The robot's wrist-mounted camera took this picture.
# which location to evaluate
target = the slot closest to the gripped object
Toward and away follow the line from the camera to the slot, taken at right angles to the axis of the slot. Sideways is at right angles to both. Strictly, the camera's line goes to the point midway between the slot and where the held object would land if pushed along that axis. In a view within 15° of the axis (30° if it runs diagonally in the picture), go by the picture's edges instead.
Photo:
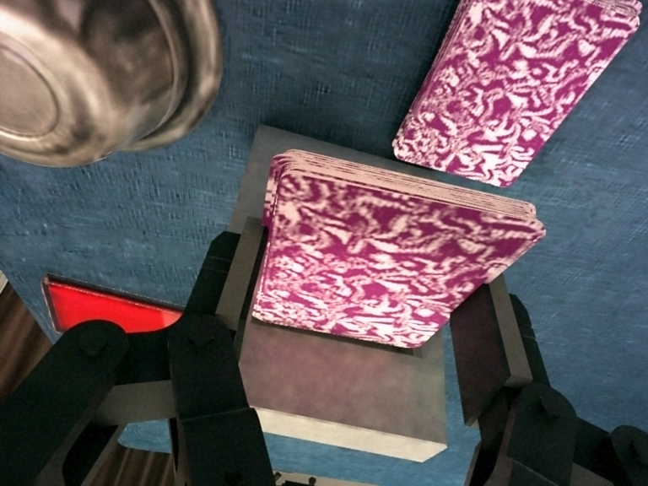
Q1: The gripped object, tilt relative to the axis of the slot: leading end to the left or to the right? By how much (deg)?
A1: 0°

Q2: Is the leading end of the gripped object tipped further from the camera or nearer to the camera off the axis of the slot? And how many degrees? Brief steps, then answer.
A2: If it were straight, the gripped object would be seen about 31° from end-on
It's seen about 22° from end-on
Its back end leans 31 - 22 = 9° nearer to the camera, so its leading end points further from the camera
=> 9° further

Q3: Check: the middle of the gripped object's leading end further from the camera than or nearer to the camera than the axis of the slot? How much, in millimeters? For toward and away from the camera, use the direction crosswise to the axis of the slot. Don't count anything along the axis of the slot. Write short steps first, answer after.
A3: Leading end at [332, 326], slot at [330, 327]
Gap along the axis ≈ 1.6 mm
Pushed straight in, it lands at [331, 328]
Its miss has a component of 0.7 px nearer to the camera
Scale that way ≈ 2.4 px/mm
Offset = 0.7 / 2.4 = 0.3 mm
=> 0.3 mm nearer
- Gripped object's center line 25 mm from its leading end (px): [347, 301]
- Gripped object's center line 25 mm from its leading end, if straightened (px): [353, 292]
